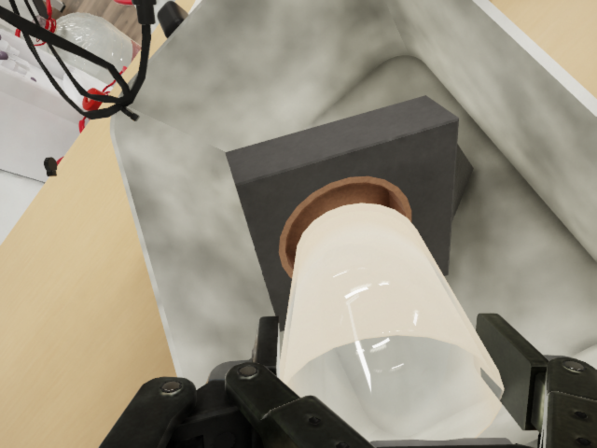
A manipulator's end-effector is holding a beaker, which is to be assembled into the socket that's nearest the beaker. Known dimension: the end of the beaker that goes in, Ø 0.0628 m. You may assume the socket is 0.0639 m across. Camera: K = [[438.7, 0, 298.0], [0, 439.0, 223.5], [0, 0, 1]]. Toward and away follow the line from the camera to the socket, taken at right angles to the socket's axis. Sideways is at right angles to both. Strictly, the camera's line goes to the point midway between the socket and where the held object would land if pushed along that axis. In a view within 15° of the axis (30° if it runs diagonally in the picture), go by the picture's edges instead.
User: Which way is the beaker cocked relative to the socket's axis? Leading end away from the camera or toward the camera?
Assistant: Away
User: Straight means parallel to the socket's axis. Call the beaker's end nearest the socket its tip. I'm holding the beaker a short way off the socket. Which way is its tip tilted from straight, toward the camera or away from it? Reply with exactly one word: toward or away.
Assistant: away
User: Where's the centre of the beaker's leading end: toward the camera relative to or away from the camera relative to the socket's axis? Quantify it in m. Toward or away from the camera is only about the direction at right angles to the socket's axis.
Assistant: 0.000 m
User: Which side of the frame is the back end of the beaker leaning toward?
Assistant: Left
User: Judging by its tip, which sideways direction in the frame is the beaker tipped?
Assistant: Right
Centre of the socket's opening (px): [347, 238]
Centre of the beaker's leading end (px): [358, 256]
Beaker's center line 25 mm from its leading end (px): [365, 293]
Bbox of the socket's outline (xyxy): [285, 182, 405, 286]
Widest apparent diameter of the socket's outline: 129 px
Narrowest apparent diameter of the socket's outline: 93 px
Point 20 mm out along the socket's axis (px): [362, 263]
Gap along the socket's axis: 0.015 m
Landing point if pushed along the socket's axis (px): [347, 238]
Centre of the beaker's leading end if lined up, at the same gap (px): [358, 256]
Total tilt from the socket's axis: 15.7 degrees
